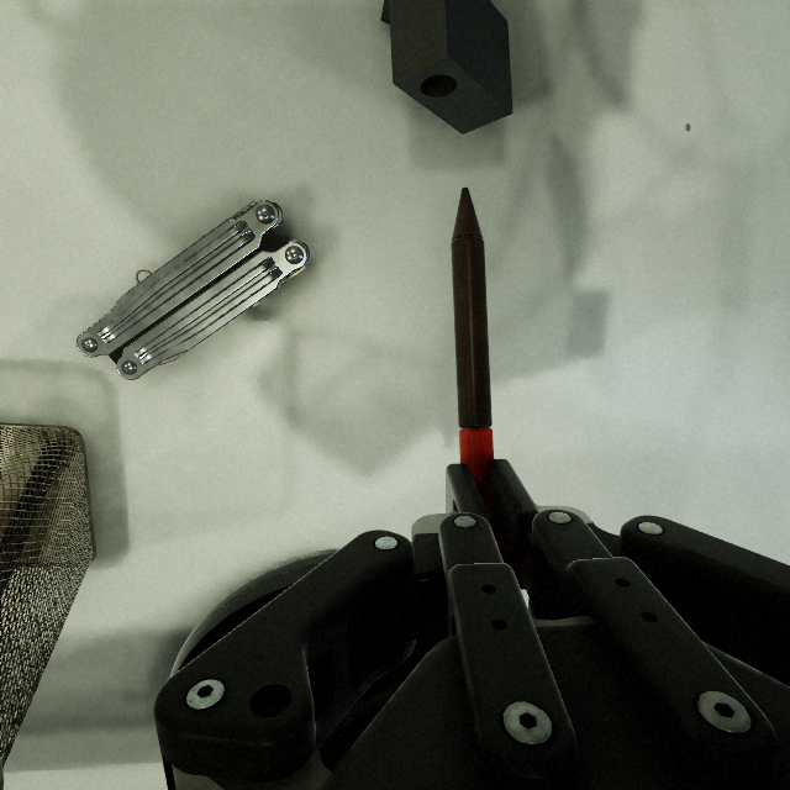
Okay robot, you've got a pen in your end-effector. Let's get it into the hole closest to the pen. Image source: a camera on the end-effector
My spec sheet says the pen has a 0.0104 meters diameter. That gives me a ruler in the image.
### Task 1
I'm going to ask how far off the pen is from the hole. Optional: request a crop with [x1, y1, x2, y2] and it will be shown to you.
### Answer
[290, 30, 580, 320]
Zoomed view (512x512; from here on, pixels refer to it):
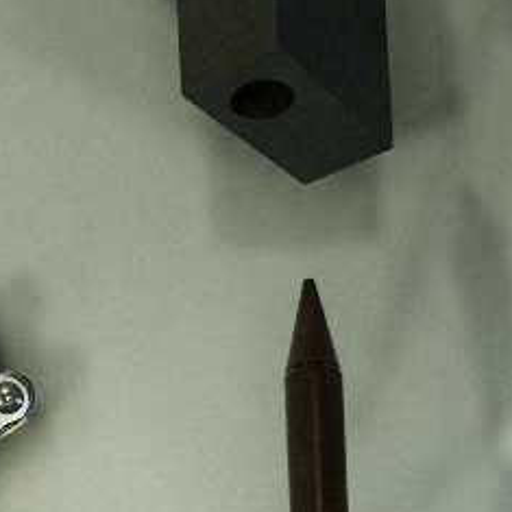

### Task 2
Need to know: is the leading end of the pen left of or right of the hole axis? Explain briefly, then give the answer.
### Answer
Leading end at [308, 280], hole at [262, 100]
Gap along the axis ≈ 33.9 mm
Pushed straight in, it lands at [299, 93]
Its miss has a component of 37.3 px right
Scale that way ≈ 5.65 px/mm
Offset = 37.3 / 5.65 = 6.6 mm
Answer: Right

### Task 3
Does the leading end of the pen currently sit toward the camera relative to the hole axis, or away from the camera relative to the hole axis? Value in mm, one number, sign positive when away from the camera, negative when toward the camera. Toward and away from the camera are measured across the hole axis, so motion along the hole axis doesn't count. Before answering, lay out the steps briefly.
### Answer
Leading end at [308, 280], hole at [262, 100]
Gap along the axis ≈ 33.9 mm
Pushed straight in, it lands at [299, 93]
Its miss has a component of 2.5 px toward the camera
Scale that way ≈ 3.39 px/mm
Offset = 2.5 / 3.39 = 0.7 mm
Answer: -0.7

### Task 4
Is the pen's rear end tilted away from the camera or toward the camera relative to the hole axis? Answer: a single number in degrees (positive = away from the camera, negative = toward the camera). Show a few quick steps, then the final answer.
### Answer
If it were straight, the pen would be seen about 67° from end-on
It's seen about 68° from end-on
Its rear end leans 68 - 67 = 1° away from the camera, so its leading end points toward the camera
Answer: +1

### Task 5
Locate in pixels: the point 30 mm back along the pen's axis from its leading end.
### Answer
[316, 449]

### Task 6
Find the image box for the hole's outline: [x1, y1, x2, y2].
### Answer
[229, 79, 294, 119]

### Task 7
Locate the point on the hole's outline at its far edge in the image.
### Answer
[263, 119]

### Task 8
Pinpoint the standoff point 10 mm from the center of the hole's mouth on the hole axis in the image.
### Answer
[264, 154]

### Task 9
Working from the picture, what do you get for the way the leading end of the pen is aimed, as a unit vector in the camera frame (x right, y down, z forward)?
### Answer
[-0.04, -1.00, 0.02]

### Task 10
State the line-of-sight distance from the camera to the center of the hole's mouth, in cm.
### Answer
19.8 cm

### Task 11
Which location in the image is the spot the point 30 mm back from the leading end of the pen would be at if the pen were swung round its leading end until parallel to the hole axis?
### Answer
[317, 448]
